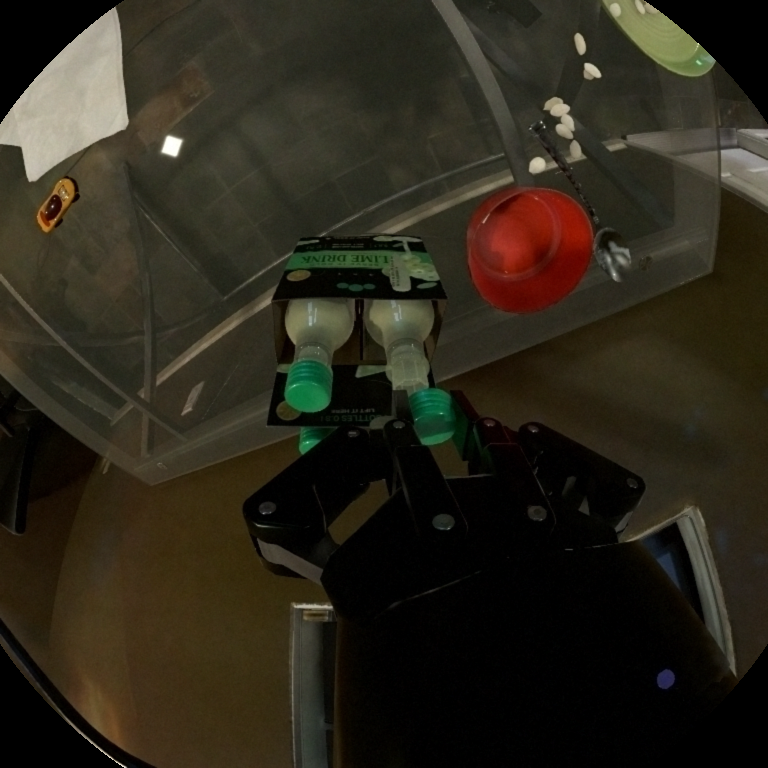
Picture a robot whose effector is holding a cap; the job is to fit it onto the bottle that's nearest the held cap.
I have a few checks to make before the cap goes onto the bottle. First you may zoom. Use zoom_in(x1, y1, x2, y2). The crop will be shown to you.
zoom_in(360, 330, 470, 440)
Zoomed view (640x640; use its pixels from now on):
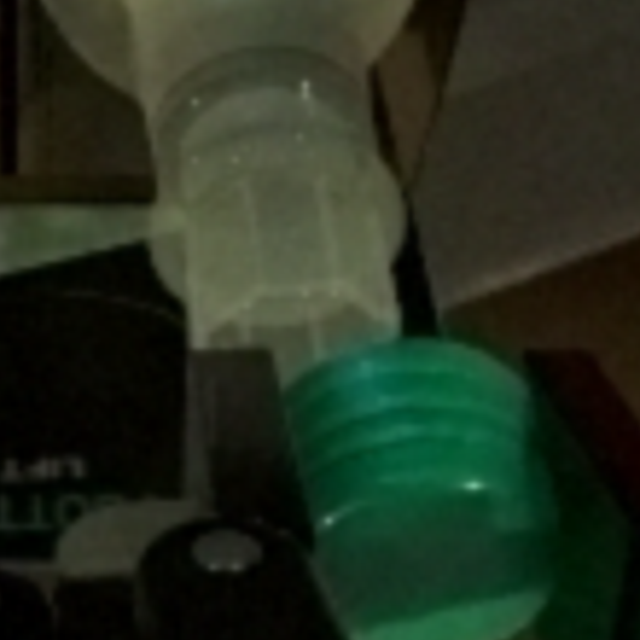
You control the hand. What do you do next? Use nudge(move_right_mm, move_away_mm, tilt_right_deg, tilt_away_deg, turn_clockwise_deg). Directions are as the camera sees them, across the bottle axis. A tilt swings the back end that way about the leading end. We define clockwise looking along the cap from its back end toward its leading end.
nudge(-7.9, -3.7, 1, 5, 0)
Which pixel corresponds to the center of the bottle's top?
(295, 354)
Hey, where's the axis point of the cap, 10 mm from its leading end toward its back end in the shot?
(410, 518)
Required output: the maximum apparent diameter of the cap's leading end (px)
282
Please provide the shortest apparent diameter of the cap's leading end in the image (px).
194
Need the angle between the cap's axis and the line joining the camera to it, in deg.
47
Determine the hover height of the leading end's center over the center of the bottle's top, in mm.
8
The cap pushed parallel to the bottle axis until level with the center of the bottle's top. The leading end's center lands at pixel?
(383, 366)
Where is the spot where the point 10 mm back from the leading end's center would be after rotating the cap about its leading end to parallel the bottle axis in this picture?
(413, 524)
